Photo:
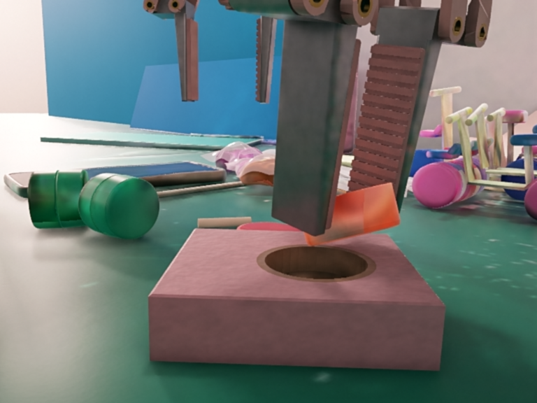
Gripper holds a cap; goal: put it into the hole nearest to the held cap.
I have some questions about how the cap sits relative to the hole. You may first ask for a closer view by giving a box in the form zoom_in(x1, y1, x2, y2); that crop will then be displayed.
zoom_in(220, 80, 510, 370)
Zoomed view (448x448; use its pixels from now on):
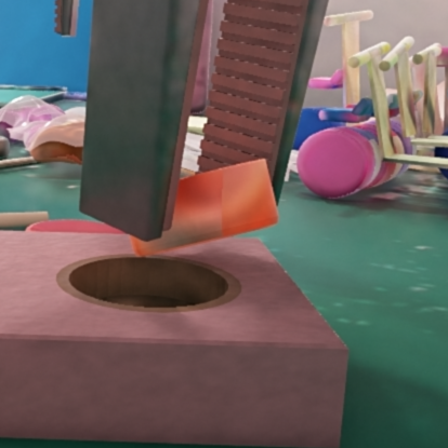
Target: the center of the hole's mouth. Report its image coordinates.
(147, 279)
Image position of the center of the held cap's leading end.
(206, 241)
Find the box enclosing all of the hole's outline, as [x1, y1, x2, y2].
[68, 257, 228, 307]
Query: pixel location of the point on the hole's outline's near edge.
(142, 307)
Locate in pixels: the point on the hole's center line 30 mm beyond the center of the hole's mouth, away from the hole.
(153, 140)
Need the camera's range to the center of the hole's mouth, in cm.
16.6 cm
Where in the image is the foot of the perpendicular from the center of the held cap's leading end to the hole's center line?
(148, 247)
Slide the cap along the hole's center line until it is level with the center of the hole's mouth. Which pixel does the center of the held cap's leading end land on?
(204, 272)
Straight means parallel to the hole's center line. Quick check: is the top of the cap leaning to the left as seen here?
Yes.
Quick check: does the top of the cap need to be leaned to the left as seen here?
No.
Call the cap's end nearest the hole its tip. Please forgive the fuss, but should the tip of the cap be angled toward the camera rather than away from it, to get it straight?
No
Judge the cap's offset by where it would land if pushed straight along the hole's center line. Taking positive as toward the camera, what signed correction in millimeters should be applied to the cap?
+8 mm
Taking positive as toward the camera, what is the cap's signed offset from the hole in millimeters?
-8 mm
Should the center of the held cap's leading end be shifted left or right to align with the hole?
Left
